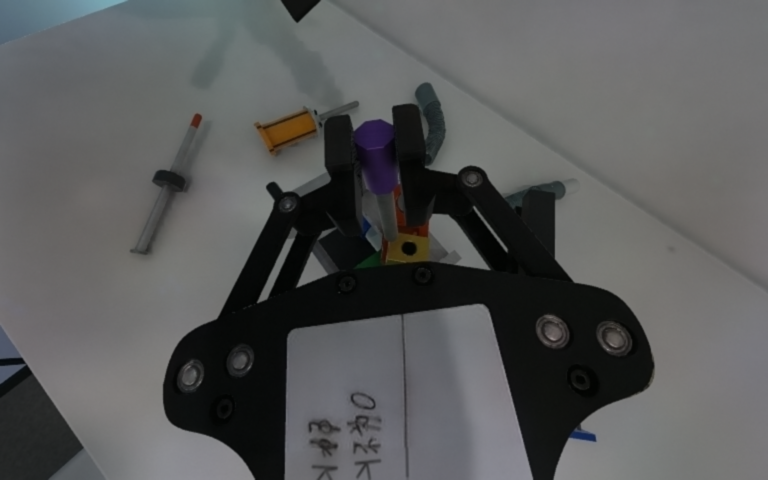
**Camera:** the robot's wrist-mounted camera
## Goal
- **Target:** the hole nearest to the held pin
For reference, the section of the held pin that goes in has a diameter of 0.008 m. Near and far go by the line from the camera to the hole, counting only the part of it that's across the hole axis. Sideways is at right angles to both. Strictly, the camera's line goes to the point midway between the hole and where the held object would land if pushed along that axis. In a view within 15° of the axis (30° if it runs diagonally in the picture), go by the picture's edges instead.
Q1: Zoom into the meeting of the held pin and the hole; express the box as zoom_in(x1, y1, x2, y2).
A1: zoom_in(340, 170, 440, 270)
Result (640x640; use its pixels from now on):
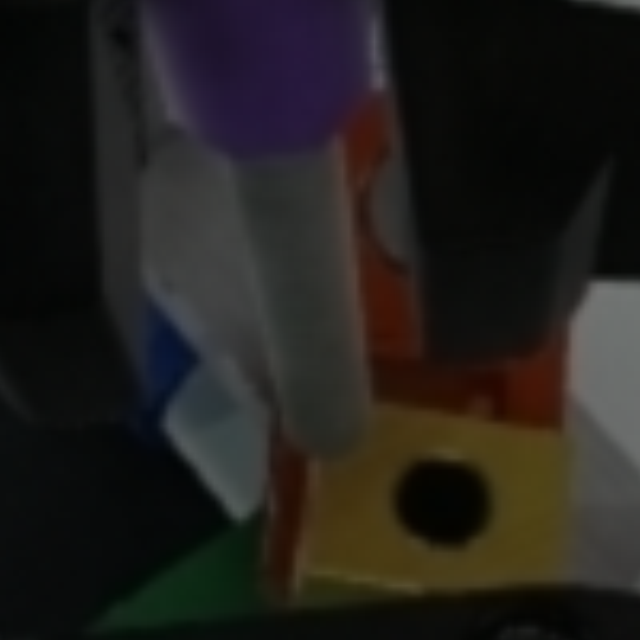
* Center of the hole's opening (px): (443, 501)
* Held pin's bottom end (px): (332, 439)
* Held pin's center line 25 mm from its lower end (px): (308, 299)
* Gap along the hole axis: 0.004 m
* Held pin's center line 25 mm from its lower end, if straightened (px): (372, 320)
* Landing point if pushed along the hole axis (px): (327, 453)
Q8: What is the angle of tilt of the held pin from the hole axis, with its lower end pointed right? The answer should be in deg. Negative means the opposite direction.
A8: 12
